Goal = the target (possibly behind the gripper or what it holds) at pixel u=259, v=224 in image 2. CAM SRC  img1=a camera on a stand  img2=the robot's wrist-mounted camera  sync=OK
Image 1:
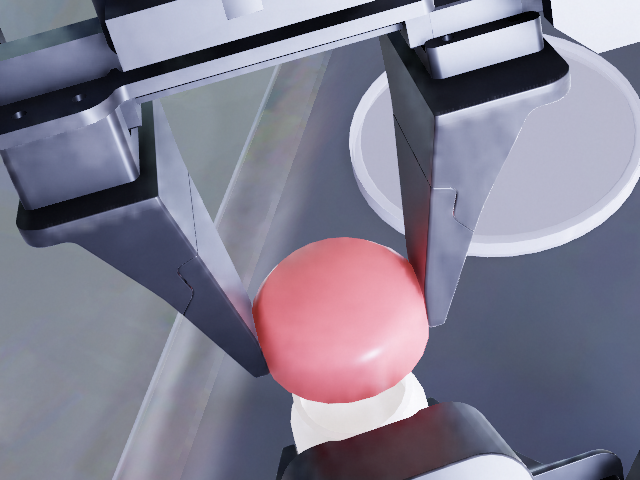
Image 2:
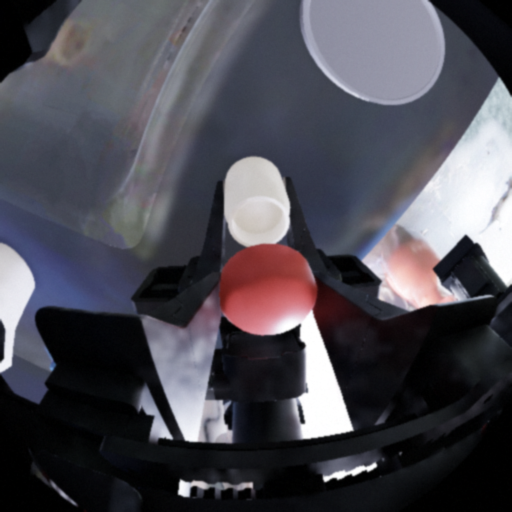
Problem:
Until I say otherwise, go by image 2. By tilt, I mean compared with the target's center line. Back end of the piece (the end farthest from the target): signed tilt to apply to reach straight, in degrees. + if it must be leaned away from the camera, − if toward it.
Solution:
6°
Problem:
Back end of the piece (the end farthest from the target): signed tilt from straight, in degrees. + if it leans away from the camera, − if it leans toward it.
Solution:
-6°
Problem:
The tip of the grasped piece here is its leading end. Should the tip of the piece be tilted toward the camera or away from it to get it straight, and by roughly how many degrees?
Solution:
Toward the camera, 6°
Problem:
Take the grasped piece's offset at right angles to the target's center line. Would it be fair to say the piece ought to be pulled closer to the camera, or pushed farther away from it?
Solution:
pulled
